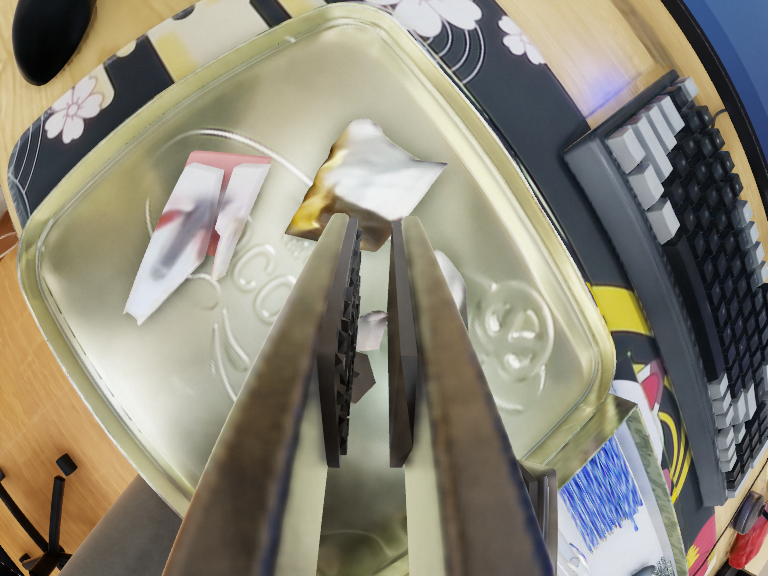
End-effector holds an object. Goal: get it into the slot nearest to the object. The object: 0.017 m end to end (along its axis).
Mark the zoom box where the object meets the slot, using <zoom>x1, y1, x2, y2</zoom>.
<zoom>300, 290, 420, 410</zoom>
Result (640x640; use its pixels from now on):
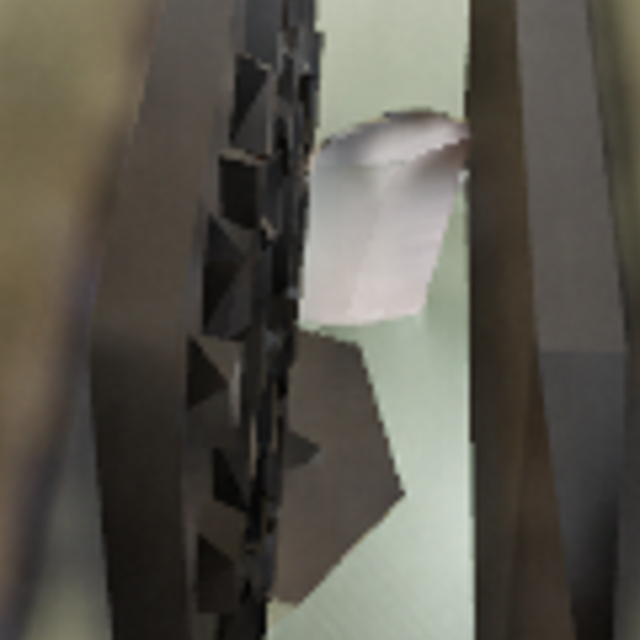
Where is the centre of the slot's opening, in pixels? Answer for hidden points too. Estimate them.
[251, 451]
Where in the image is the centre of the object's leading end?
[345, 315]
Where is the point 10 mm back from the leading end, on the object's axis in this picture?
[377, 206]
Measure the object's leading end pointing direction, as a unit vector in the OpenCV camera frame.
[-0.18, 0.63, 0.76]
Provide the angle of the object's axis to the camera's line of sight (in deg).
31
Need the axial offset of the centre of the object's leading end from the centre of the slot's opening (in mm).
16.5
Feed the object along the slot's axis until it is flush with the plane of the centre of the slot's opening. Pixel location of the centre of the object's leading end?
[287, 394]
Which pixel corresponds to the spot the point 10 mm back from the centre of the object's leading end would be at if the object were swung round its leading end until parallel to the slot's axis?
[390, 254]
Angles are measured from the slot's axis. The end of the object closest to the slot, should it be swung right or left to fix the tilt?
It should be swung left.
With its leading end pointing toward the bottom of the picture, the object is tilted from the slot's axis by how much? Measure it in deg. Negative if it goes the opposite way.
13
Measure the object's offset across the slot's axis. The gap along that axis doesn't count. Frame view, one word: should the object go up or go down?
down
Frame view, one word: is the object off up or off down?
up
